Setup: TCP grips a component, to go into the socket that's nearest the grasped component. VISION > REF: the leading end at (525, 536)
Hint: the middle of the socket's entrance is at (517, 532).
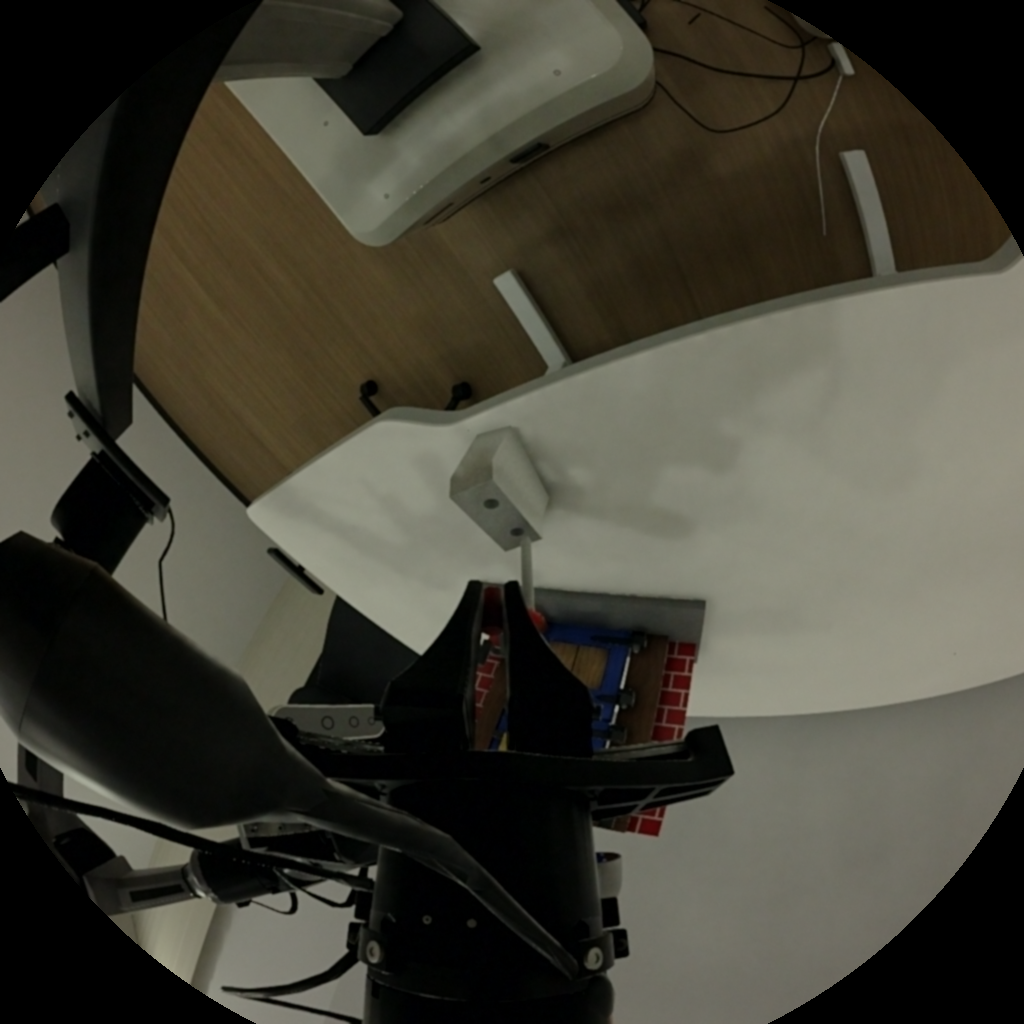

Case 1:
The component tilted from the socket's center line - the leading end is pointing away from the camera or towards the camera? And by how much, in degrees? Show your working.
If it were straight, the component would be seen about 55° from end-on
It's seen about 48° from end-on
Its rear end leans 55 - 48 = 7° towards the camera, so its leading end points away from the camera
Answer: away, 7°
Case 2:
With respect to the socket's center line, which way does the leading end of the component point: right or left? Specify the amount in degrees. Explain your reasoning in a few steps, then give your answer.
Leading end at (525, 536)
30 mm back along its center line: (527, 580)
If it were straight, that would be at (530, 584)
The difference has a component of 2.9 px left
At about 1.95 px/mm, that's 2.9 / 1.95 = 1.5 mm
Its rear end leans asin(1.5 / 30) = 3° that way, so its leading end points right
Answer: right, 3°
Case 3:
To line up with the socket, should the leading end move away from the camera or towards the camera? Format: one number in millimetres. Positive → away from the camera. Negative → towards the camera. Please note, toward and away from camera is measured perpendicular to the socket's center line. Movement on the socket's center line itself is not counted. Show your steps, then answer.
Leading end at (525, 536), socket at (517, 532)
Gap along the axis ≈ 5.6 mm
Pushed straight in, it lands at (524, 528)
Its miss has a component of 2.7 px towards the camera
Scale that way ≈ 1.03 px/mm
Offset = 2.7 / 1.03 = 2.6 mm
Answer: 2.6
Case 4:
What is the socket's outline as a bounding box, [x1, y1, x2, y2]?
[509, 527, 524, 536]
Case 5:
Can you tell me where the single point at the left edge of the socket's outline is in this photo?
(509, 532)
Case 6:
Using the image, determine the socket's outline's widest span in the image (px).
14 px
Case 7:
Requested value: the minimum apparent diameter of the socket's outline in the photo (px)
8 px
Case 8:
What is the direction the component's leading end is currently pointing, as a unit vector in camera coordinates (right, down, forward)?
[0.00, -0.70, 0.72]
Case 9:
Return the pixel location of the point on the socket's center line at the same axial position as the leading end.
(517, 540)
